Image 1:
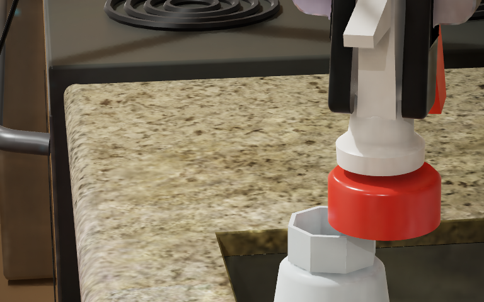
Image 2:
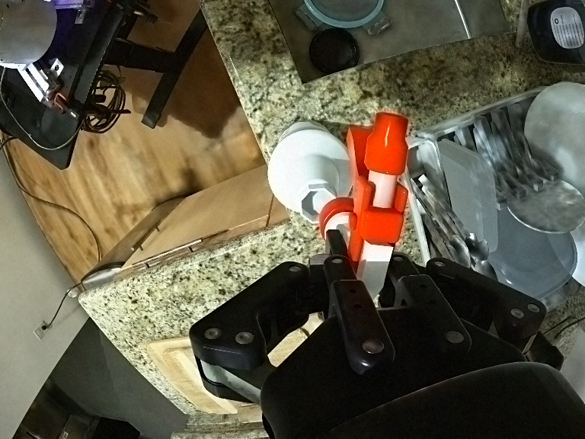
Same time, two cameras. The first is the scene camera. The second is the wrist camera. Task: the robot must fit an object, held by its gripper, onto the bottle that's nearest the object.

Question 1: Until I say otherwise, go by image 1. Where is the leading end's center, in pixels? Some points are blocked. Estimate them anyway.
[384, 219]
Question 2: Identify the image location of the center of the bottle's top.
[332, 221]
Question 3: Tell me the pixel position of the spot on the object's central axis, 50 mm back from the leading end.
[385, 55]
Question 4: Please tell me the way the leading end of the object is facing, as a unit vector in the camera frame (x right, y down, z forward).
[0.02, 0.94, 0.34]
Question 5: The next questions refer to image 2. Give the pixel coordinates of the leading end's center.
[342, 219]
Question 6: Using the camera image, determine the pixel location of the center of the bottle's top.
[318, 206]
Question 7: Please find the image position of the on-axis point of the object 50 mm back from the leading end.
[354, 258]
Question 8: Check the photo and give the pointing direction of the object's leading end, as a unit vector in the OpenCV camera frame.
[0.01, -0.42, 0.91]
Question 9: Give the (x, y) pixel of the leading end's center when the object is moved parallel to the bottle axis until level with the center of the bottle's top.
[341, 216]
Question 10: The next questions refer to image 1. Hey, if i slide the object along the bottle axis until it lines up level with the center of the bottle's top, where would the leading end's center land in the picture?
[383, 235]
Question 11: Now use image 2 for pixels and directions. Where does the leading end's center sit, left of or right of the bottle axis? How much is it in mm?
Right, 14 mm
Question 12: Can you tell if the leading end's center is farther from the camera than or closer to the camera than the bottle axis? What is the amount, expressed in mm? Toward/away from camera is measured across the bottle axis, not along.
Farther, 12 mm
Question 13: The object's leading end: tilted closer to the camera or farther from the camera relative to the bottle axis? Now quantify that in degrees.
Closer, 1°
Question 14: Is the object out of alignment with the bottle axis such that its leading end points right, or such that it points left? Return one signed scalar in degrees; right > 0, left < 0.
1
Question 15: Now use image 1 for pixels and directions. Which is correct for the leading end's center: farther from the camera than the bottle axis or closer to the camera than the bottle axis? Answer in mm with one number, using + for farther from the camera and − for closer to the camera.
-10
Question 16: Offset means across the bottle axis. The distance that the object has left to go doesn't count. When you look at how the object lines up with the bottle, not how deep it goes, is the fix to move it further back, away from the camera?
Yes
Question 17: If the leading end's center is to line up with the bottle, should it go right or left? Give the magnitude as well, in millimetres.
Left, 15 mm
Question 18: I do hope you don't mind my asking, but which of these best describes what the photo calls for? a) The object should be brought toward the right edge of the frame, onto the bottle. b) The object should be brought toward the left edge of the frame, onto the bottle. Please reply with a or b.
b
